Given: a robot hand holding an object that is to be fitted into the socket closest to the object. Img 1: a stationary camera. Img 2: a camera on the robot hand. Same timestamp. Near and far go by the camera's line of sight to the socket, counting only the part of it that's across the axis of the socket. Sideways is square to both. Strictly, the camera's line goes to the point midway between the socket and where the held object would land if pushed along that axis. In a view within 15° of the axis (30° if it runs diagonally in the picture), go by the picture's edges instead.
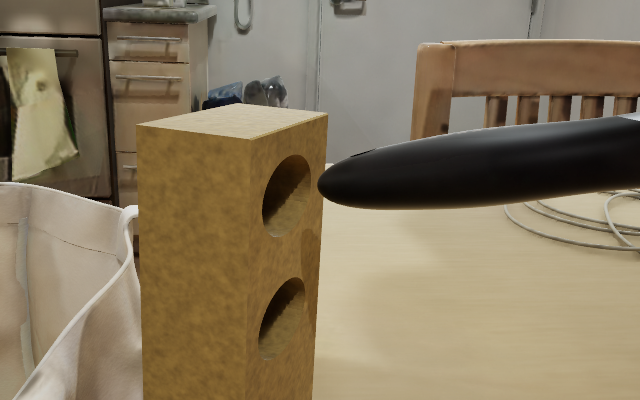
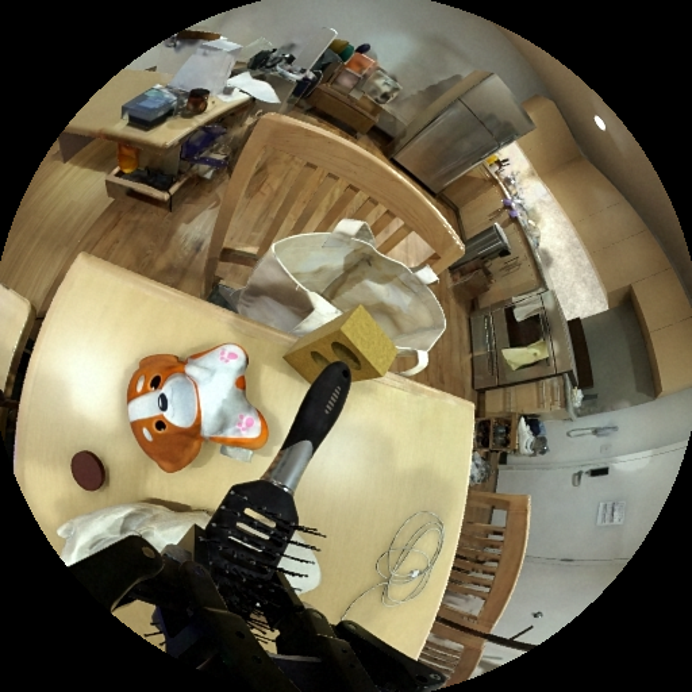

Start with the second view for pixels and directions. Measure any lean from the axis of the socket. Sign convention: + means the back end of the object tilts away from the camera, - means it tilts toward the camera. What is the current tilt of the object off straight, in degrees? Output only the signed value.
-13

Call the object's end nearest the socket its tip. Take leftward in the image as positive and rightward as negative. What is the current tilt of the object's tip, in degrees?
6°

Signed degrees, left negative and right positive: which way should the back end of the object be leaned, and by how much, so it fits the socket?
-6°

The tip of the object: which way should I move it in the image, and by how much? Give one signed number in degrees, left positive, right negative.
-6°

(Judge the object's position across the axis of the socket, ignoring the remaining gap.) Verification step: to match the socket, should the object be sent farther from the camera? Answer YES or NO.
YES

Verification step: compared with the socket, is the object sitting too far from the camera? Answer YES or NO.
NO

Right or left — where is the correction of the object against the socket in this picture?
Left
